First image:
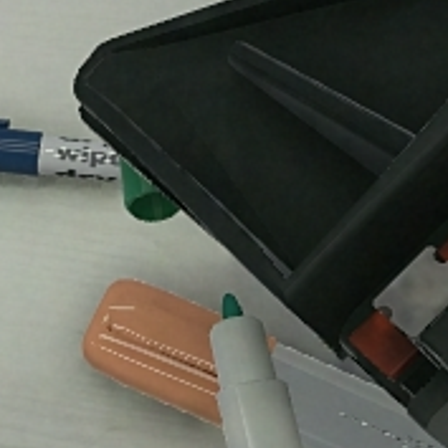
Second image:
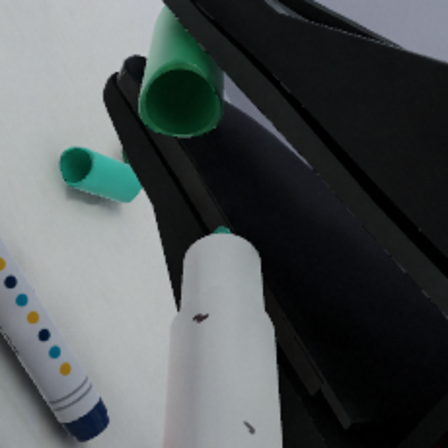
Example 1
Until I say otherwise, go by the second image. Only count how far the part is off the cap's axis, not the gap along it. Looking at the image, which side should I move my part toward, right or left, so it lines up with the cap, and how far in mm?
Left, 6 mm

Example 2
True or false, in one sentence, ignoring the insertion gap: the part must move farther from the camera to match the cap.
False, it must not move farther from the camera.

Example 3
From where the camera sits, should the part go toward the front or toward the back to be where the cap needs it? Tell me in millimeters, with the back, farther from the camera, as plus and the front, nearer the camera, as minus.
-8 mm

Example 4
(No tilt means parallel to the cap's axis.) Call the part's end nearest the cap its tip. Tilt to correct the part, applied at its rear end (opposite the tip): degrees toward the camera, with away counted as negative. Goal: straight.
5°
